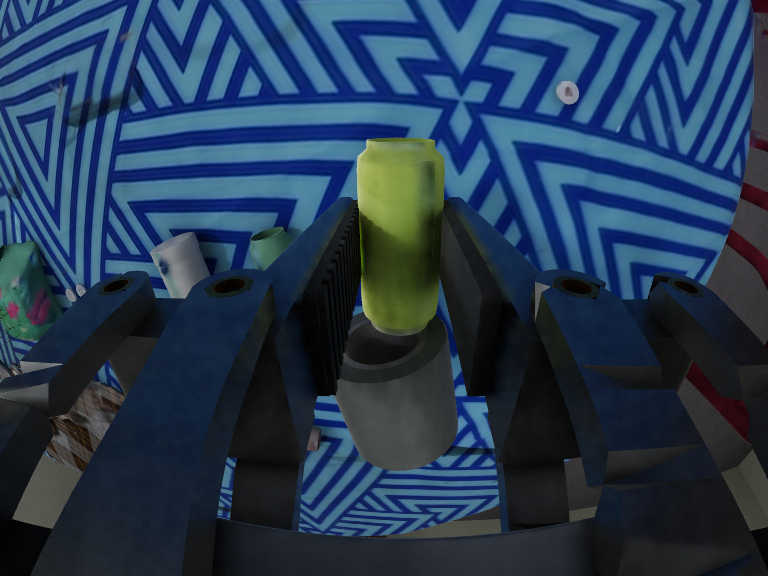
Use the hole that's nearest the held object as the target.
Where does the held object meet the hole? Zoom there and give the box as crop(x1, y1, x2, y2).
crop(250, 110, 590, 450)
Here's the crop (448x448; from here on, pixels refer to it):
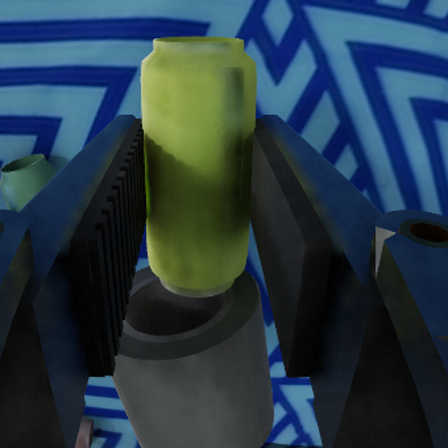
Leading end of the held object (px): (197, 276)
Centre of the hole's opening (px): (174, 301)
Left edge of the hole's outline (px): (124, 313)
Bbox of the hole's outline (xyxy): [124, 273, 225, 335]
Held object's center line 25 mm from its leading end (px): (198, 180)
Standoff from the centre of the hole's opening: 2.7 mm
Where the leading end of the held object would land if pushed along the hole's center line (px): (199, 285)
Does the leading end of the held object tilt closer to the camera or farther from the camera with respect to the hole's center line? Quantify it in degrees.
1 degree farther
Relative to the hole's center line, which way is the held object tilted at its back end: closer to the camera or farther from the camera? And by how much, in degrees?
1 degree closer
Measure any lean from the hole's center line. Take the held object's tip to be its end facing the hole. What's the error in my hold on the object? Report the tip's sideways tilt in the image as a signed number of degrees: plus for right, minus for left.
-11°
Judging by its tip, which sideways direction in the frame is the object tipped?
Left
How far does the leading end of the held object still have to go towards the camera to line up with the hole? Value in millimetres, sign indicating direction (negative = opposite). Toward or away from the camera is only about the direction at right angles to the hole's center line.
4.6
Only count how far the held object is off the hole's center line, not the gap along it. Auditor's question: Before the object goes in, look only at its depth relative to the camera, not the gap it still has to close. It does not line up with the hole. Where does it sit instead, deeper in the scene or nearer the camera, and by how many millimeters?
Deeper in the scene, 4.6 mm
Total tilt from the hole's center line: 11 degrees
